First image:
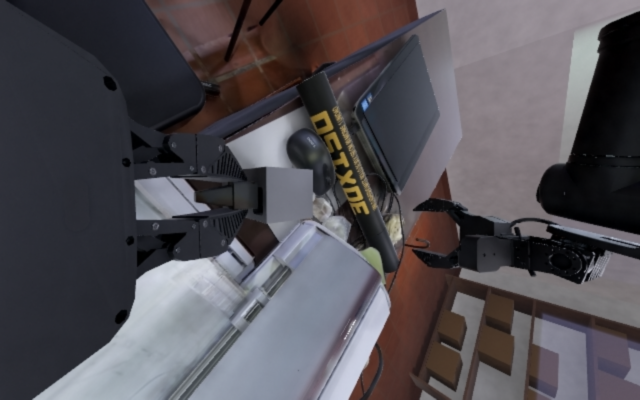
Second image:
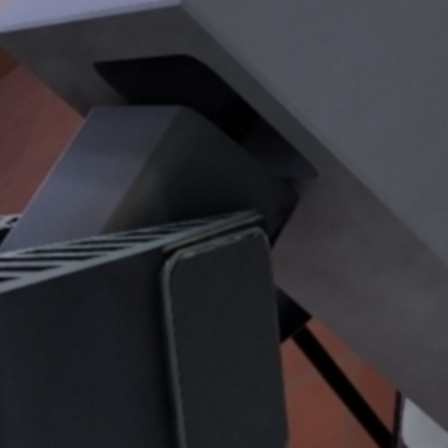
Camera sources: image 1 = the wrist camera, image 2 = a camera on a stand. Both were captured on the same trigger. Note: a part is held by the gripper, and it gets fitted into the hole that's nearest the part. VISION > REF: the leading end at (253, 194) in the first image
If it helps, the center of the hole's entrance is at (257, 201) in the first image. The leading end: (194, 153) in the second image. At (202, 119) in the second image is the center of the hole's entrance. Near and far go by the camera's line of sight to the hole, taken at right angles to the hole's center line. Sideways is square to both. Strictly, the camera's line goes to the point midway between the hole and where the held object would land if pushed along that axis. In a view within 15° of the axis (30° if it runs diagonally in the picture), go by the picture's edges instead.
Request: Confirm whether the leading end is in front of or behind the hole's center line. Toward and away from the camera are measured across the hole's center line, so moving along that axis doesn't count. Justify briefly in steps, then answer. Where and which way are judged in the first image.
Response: The first image: leading end at (253, 194), hole at (257, 201)
The second image: leading end at (194, 153), hole at (202, 119)
Let g be the gap along the axis, d the offset away from the first image's camera, and s the offset downward in the first image
s ≈ -6.0 mm
In the first image it looks 3.1 mm out along the axis: 0.9 g + 0.44 d + 0.01 s = 3.1
In the second image it looks 1.5 mm across the axis (right is positive): 0.95 d + 0.32 s = 1.5
Solving: g = 1.8 mm, d = 3.6 mm
=> behind
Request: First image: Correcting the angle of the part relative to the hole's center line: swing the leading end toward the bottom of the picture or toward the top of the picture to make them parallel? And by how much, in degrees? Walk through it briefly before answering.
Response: Leading end at (253, 194)
30 mm back along its center line: (219, 196)
If it were straight, that would be at (220, 195)
The difference has a component of 0.3 px toward the bottom of the picture
At about 1.17 px/mm, that's 0.3 / 1.17 = 0.3 mm
Its back end leans asin(0.3 / 30) = 1° that way, so its leading end points toward the top of the picture
=> down, 1 degree
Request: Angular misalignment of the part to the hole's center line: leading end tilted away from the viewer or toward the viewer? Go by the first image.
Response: toward
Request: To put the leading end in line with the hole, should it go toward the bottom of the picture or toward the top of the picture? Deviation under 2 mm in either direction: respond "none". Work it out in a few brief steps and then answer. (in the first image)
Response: Leading end at (253, 194), hole at (257, 201)
Gap along the axis ≈ 1.7 mm
Pushed straight in, it lands at (255, 194)
Its miss has a component of 6.3 px toward the top of the picture
Scale that way ≈ 1.05 px/mm
Offset = 6.3 / 1.05 = 6.0 mm
=> down
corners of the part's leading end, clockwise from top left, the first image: (250, 181), (257, 182), (257, 208), (250, 206)
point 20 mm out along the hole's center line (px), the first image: (236, 202)
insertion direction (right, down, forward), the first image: [0.73, -0.04, 0.68]
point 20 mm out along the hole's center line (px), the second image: (96, 267)
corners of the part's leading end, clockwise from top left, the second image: (85, 106), (191, 105), (310, 203), (197, 192)
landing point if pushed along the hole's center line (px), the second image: (202, 141)
